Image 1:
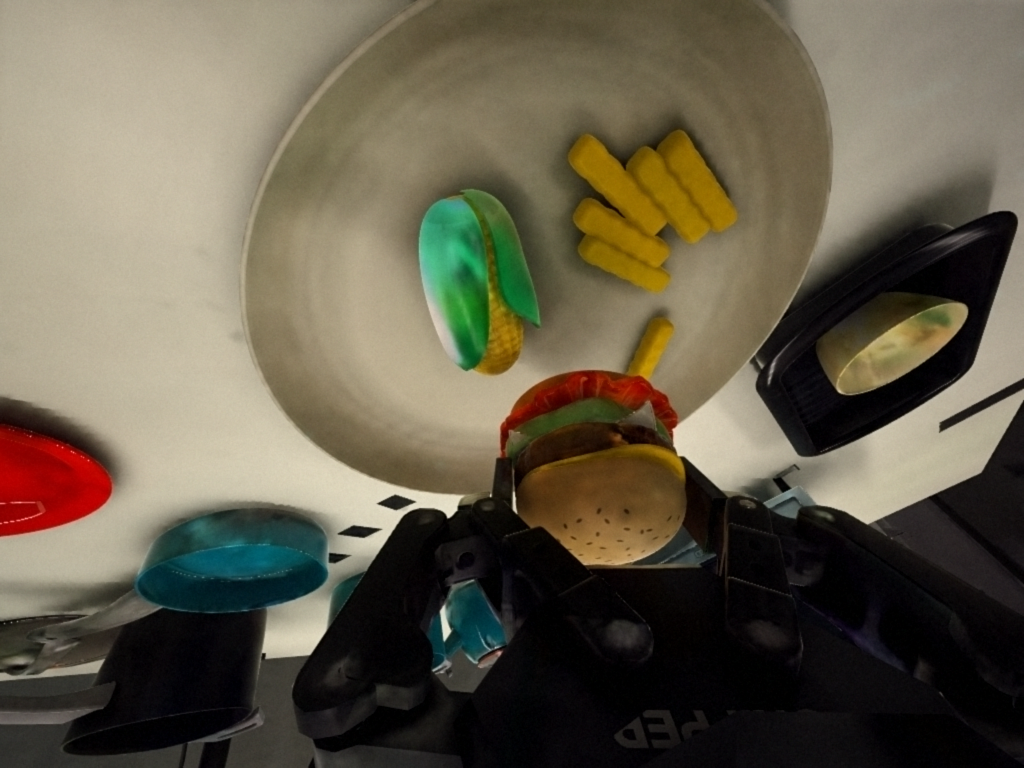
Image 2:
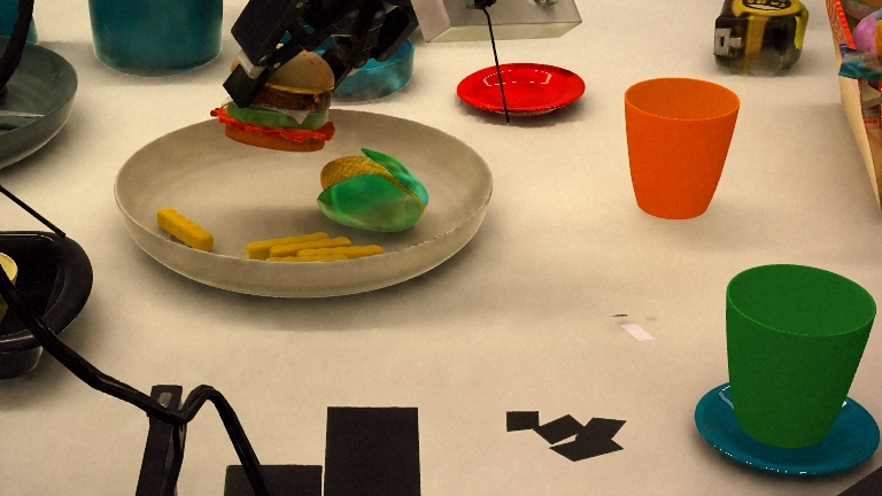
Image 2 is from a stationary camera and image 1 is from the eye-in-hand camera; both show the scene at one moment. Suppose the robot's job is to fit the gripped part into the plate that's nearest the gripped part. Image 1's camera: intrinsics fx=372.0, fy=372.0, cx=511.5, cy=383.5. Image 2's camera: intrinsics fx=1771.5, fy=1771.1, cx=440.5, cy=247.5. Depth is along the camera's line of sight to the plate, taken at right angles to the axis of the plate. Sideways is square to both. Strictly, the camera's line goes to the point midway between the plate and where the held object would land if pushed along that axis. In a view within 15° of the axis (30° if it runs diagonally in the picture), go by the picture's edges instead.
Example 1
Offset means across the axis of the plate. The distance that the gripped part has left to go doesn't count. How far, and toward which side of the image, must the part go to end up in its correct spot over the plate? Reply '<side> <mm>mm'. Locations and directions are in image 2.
right 19.9mm
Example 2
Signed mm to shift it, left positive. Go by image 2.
-19.9 mm
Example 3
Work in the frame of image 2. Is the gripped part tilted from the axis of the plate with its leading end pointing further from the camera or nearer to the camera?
Nearer
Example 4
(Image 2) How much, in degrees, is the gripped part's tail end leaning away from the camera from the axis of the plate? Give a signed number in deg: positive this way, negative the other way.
12.1
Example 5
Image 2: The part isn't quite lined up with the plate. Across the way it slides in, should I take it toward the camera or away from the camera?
toward
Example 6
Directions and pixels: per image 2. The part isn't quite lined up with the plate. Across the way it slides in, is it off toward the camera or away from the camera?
away
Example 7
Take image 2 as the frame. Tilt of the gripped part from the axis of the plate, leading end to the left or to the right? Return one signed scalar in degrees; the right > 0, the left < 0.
-8.0
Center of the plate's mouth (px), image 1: (561, 352)
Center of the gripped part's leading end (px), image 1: (580, 416)
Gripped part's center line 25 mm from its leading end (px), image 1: (587, 463)
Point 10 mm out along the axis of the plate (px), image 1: (569, 366)
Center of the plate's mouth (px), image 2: (305, 178)
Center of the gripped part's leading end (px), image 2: (274, 141)
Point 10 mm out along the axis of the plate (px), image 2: (305, 164)
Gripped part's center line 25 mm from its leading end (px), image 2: (278, 104)
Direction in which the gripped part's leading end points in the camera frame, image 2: [-0.14, 0.96, 0.23]
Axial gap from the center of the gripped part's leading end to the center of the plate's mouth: 20.7 mm
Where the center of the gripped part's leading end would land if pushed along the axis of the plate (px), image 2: (275, 170)
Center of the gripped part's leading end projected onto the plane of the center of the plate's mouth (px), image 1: (565, 386)
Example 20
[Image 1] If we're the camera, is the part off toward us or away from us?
away from us
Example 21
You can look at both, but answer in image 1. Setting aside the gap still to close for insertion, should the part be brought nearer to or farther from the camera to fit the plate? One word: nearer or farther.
nearer
